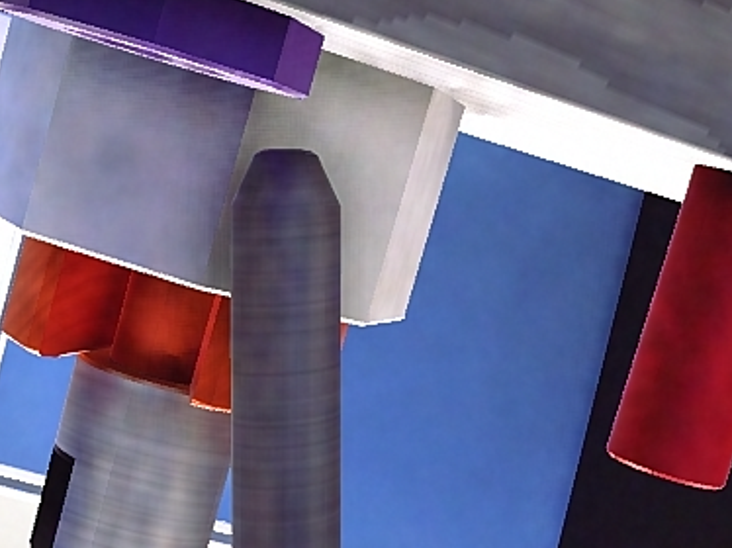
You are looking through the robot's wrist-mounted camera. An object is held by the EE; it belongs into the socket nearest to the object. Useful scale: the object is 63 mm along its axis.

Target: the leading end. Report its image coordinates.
(285, 150)
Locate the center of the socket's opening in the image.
(149, 53)
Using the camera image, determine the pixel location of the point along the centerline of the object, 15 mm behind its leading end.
(286, 388)
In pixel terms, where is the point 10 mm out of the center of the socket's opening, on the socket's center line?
(105, 216)
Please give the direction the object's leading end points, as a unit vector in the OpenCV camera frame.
[0.00, -1.00, -0.06]
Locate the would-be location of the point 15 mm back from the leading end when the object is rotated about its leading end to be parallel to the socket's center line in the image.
(221, 377)
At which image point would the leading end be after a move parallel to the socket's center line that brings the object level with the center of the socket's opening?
(299, 100)
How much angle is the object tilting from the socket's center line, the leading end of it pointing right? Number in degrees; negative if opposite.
-16
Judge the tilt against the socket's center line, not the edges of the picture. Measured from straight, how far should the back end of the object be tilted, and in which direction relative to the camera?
5°, away from the camera
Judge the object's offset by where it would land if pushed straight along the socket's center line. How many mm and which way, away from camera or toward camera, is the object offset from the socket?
4.4 mm away from the camera.
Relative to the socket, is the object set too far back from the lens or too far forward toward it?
Too far back from the lens, 4.4 mm.
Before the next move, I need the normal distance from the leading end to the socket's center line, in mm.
10.5
